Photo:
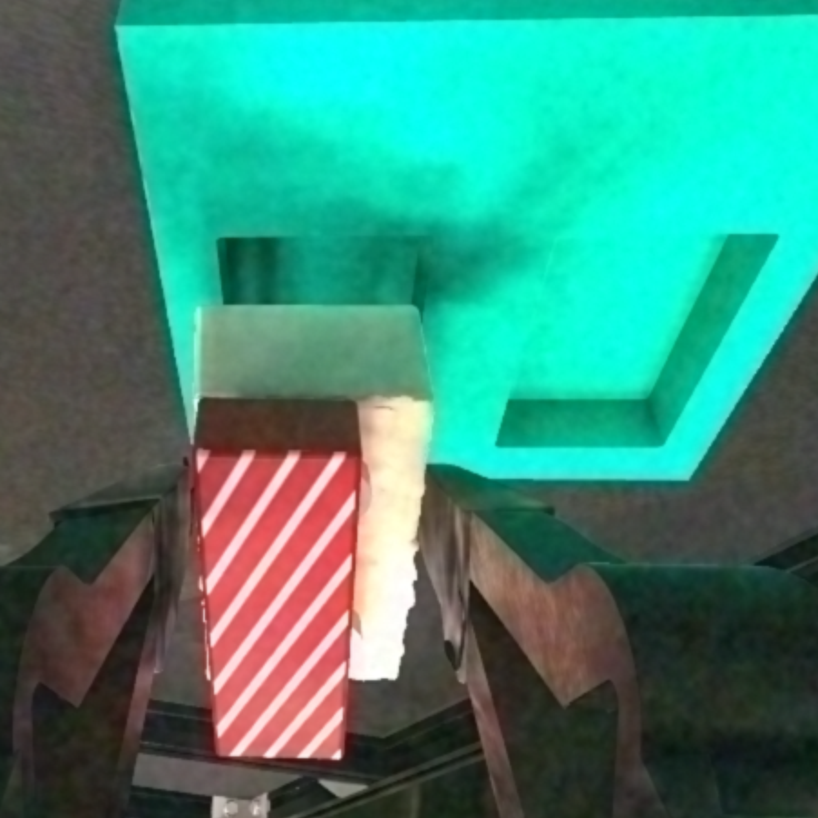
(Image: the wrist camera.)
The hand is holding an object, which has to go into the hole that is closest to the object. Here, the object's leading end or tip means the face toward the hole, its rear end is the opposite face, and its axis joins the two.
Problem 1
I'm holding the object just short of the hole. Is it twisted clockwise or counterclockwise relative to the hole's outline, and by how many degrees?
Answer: Clockwise, 2 degrees.
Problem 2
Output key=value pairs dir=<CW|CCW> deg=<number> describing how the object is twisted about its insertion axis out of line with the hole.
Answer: dir=CW deg=2
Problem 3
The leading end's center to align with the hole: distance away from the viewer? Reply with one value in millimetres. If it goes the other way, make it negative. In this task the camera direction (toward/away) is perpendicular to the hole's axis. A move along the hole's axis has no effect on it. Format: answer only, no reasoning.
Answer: +3.3
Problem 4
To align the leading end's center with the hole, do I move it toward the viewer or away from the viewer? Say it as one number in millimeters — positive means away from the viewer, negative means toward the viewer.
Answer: +3.3
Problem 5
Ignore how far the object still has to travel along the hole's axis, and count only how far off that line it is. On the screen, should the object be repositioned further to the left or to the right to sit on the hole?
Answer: It should be repositioned further to the right.
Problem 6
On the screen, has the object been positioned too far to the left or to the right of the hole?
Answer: It has been positioned too far to the left.
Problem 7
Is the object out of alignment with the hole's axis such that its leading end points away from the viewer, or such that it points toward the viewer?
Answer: away
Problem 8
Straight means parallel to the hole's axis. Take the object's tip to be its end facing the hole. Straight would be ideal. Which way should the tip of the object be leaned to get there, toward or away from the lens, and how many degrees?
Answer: Toward the lens, 13°
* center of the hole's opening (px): x=322, y=356
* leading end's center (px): x=303, y=453
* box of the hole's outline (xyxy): [215, 235, 434, 447]
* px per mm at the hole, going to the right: 4.9
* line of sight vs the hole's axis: 56 degrees
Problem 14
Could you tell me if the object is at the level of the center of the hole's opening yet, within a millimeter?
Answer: no
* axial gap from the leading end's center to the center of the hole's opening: 22.9 mm
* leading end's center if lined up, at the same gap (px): x=325, y=461
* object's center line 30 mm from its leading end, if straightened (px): x=304, y=629
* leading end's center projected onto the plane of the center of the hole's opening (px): x=302, y=347
